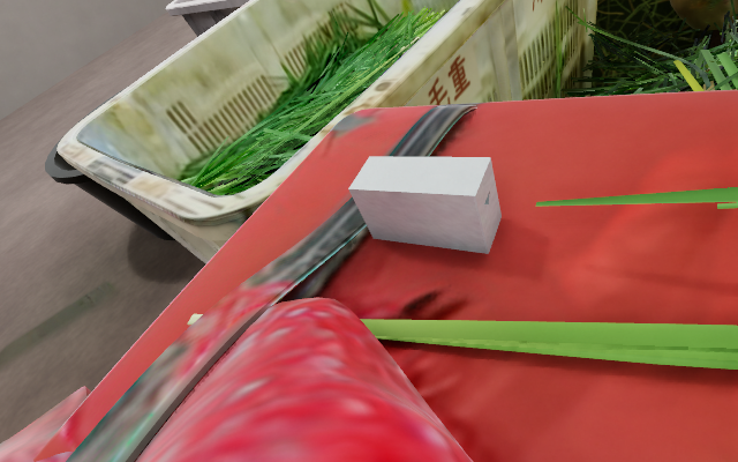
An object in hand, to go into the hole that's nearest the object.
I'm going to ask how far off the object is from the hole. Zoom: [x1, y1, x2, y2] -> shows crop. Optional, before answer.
[450, 110, 660, 320]
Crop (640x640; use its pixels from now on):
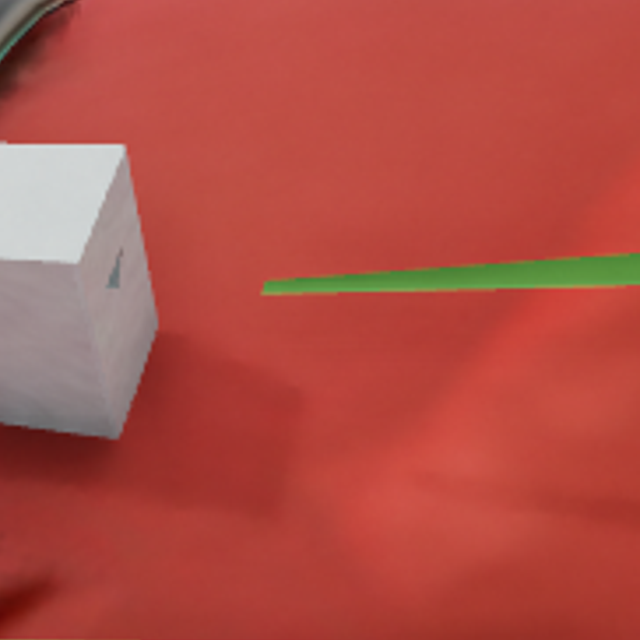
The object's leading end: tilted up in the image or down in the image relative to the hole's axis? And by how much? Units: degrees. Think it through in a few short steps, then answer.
Leading end at (263, 288)
20 mm back along its center line: (495, 279)
If it were straight, that would be at (496, 303)
The difference has a component of 23.8 px up in the image
At about 11.2 px/mm, that's 23.8 / 11.2 = 2.1 mm
Its rear end leans asin(2.1 / 20) = 6° that way, so its leading end points down in the image
Final answer: 6° down
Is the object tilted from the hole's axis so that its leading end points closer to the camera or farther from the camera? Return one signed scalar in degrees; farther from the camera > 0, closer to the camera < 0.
5
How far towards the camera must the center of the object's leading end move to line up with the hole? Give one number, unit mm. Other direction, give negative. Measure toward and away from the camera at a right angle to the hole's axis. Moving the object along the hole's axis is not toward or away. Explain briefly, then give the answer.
Leading end at (263, 288), hole at (115, 277)
Gap along the axis ≈ 15.8 mm
Pushed straight in, it lands at (105, 279)
Its miss has a component of 10.2 px closer to the camera
Scale that way ≈ 2.82 px/mm
Offset = 10.2 / 2.82 = 3.6 mm
Final answer: -3.6
